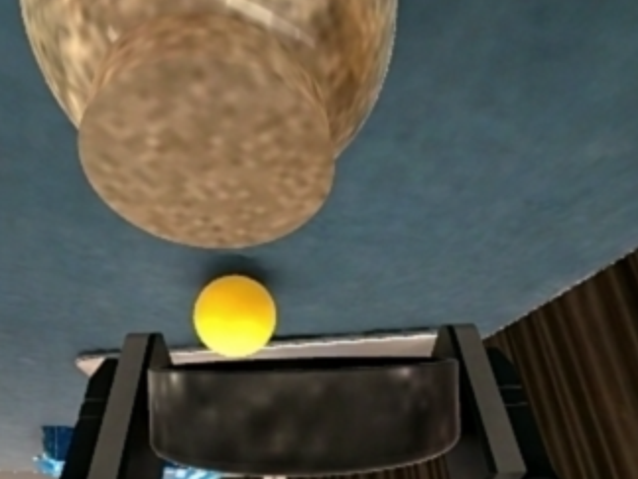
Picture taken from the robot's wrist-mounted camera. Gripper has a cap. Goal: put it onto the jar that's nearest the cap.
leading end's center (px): [303, 361]
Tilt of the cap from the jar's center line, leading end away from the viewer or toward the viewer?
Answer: toward
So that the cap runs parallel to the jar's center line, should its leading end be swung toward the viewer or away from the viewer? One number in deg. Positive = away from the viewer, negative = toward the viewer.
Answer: 25
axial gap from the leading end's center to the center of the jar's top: 38.4 mm
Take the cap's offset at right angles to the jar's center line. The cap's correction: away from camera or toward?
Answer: Toward the camera.
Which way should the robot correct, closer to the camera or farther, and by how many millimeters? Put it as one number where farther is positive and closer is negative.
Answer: -15.5 mm
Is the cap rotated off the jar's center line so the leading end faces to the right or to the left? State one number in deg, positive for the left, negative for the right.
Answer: 1
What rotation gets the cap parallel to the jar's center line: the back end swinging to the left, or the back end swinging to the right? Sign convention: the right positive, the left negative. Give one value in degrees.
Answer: -1
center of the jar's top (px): [212, 174]
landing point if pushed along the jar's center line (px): [296, 221]
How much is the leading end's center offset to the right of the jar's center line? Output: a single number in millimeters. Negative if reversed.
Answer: 19.5
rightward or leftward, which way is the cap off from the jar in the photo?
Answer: rightward
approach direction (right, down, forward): [-0.05, -0.90, 0.43]
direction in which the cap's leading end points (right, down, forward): [-0.03, -1.00, 0.00]
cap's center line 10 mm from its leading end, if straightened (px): [305, 405]
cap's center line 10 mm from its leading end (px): [304, 407]
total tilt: 25°
